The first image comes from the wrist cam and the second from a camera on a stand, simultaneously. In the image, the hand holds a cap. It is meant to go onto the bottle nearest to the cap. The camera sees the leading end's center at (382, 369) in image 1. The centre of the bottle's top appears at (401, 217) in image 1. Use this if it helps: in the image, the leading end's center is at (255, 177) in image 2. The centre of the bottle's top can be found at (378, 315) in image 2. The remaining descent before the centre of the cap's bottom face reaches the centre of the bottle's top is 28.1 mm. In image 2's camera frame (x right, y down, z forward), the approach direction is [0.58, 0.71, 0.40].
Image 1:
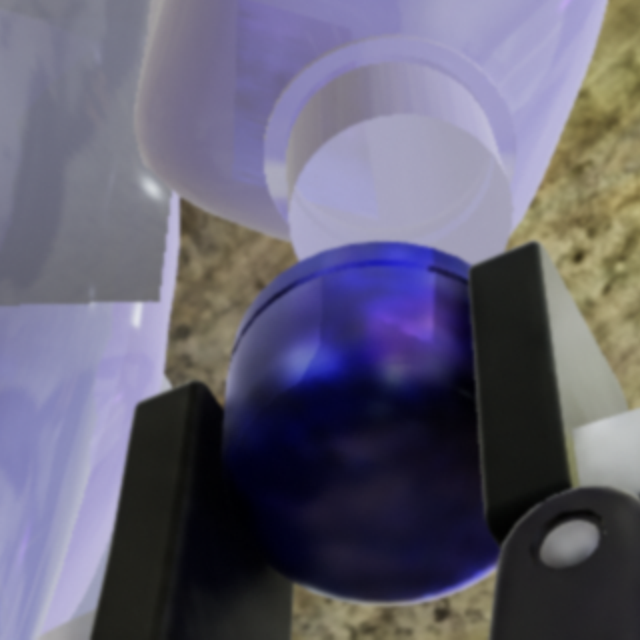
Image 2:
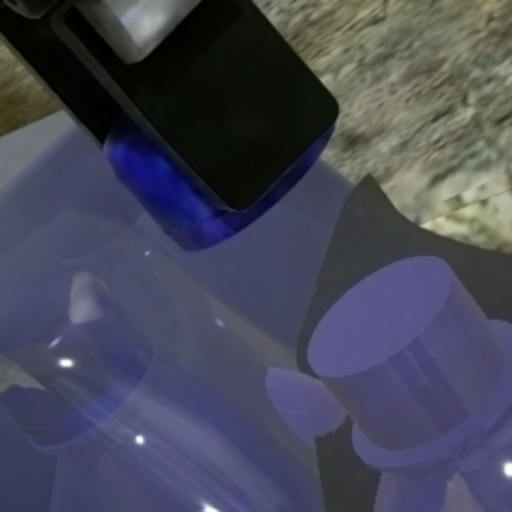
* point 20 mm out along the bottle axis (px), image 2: (304, 219)
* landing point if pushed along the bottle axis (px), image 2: (359, 312)
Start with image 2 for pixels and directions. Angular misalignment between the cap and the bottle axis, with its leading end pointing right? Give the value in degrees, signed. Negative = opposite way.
+4.2
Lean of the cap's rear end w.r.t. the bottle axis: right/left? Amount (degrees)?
4.2 degrees left
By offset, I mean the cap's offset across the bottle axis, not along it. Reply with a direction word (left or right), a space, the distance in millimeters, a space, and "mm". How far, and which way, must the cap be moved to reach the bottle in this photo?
right 2.0 mm
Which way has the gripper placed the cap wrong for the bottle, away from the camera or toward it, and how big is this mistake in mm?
Away from the camera, 4.4 mm.
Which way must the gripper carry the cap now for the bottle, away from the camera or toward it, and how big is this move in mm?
Toward the camera, 4.4 mm.
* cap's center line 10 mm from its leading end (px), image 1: (383, 433)
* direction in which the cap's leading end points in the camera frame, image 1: [0.02, -0.45, 0.89]
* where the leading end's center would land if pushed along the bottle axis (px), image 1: (367, 240)
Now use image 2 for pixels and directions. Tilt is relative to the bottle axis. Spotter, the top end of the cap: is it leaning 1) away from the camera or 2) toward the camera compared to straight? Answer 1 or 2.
1
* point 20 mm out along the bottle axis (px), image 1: (415, 303)
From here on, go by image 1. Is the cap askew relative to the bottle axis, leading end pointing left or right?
right
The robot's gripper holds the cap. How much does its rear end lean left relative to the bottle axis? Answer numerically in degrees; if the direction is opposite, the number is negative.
+4.0
